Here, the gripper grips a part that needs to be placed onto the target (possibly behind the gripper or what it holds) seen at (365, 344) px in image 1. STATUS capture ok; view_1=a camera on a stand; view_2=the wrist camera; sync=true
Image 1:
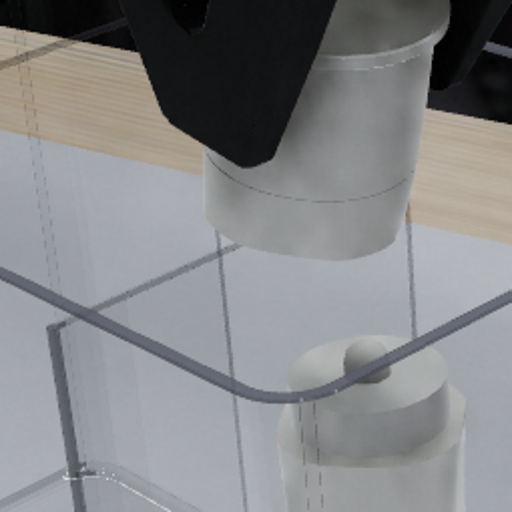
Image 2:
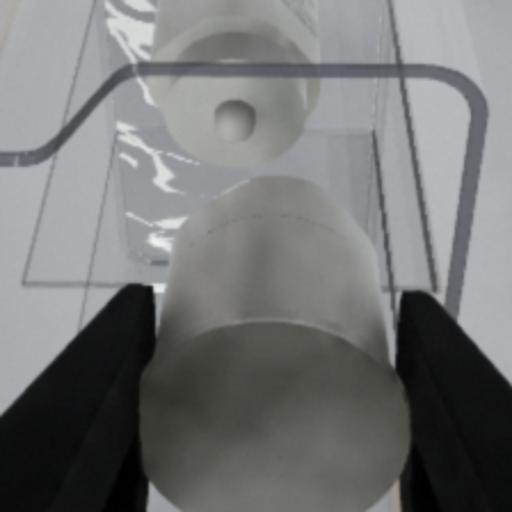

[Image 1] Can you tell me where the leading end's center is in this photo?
[306, 201]
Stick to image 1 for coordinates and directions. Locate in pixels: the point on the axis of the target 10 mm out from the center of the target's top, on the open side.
[360, 268]
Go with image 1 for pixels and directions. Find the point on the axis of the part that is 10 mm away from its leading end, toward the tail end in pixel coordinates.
[313, 125]
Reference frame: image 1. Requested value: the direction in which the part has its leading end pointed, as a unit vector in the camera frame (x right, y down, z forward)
[-0.09, 0.79, 0.61]
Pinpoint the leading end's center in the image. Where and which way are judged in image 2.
[273, 264]
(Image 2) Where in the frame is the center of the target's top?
[233, 134]
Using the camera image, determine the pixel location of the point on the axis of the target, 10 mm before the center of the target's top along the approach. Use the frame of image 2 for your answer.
[230, 189]
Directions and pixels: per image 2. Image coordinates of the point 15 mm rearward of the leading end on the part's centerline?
[271, 353]
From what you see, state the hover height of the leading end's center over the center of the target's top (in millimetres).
20
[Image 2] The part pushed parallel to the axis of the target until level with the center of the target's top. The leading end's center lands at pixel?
[274, 148]
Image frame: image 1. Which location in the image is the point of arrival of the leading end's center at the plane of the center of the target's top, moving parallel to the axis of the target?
[319, 354]
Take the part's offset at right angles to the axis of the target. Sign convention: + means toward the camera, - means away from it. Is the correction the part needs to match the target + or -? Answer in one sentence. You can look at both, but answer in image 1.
The correction is -.
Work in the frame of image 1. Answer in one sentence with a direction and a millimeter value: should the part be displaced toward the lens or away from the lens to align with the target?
It should be displaced 2 mm away from the lens.
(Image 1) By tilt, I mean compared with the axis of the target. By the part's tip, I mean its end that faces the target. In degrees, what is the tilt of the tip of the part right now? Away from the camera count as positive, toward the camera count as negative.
+9°
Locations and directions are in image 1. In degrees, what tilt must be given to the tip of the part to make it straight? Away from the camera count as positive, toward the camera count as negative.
-9°
